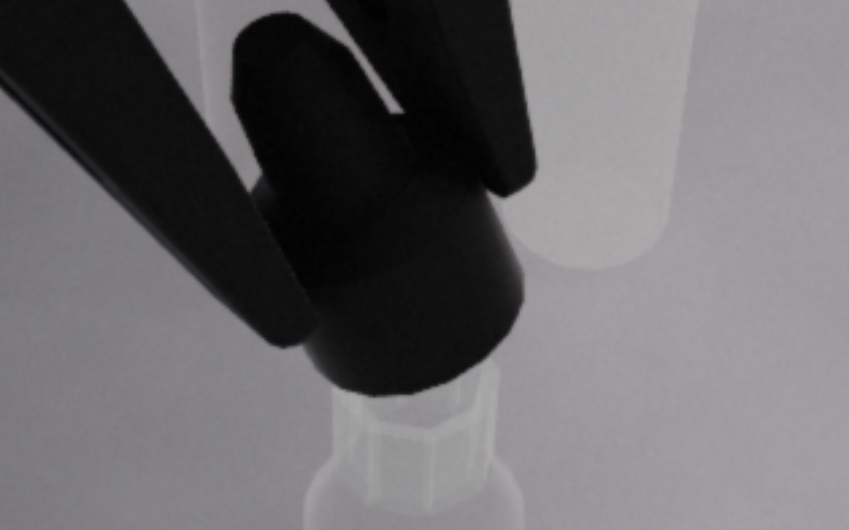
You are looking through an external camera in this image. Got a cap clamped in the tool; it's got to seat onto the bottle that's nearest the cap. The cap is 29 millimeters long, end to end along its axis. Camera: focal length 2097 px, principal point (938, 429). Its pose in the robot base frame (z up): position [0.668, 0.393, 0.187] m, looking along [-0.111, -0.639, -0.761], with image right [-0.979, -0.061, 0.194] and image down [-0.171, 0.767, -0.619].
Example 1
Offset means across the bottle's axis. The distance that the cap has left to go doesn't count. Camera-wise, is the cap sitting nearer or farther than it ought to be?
nearer
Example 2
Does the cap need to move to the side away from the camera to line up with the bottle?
Yes
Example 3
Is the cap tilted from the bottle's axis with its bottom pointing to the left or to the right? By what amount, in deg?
19° right
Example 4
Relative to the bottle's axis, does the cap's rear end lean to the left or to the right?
left
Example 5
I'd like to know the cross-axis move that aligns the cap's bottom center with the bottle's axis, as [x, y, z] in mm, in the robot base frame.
[0.3, -2.3, 0.0]
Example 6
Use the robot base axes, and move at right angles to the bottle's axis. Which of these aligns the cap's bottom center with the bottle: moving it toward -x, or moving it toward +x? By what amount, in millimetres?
0.3 mm +x
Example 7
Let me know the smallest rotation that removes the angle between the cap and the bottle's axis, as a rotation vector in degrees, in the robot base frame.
[2, -20, 0]
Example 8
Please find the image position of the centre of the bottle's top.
(417, 377)
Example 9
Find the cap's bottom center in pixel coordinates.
(415, 309)
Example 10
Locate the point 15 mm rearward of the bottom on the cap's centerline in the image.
(348, 178)
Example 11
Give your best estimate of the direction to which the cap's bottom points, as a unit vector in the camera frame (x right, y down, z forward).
[0.15, 0.62, 0.77]
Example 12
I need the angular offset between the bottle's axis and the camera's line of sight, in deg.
40
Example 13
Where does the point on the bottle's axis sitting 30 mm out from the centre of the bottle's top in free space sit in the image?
(419, 122)
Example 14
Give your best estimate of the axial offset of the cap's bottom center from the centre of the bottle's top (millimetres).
11.4
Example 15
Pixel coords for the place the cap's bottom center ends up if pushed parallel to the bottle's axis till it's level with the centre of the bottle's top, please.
(415, 398)
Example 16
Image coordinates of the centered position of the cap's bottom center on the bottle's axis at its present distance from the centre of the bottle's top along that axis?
(418, 289)
